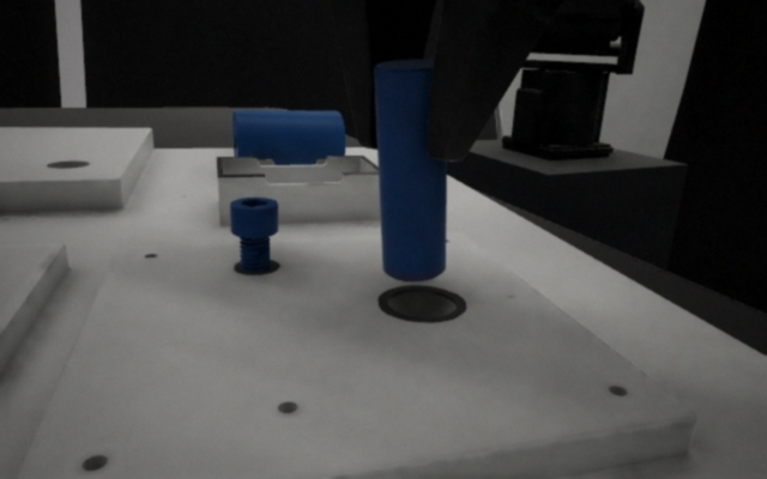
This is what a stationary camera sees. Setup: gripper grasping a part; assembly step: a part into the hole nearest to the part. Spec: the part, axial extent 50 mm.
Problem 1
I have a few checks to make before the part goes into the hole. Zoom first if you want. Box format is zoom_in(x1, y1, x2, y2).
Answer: zoom_in(210, 60, 580, 430)
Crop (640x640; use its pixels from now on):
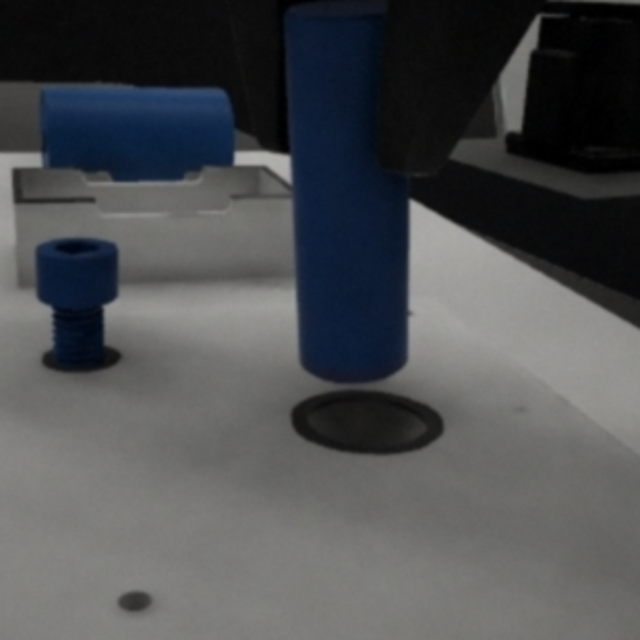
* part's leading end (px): (353, 359)
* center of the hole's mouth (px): (367, 419)
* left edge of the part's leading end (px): (298, 359)
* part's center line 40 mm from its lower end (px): (347, 85)
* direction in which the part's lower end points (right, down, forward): [0.04, 0.91, 0.41]
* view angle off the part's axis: 63°
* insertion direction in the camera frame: [-0.04, 0.95, 0.31]
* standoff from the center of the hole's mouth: 7 mm
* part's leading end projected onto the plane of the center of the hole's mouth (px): (350, 404)
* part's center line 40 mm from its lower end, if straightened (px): (370, 80)
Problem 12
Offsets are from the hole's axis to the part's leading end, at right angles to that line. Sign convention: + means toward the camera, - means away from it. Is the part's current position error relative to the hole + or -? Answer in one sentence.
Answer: The error is -.
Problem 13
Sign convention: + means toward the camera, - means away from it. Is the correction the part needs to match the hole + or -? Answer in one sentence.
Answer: The correction is +.
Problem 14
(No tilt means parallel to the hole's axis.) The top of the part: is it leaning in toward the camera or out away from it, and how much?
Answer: In toward the camera, 6 degrees
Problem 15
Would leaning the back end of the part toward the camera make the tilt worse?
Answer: Yes
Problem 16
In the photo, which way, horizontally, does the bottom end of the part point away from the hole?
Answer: Right
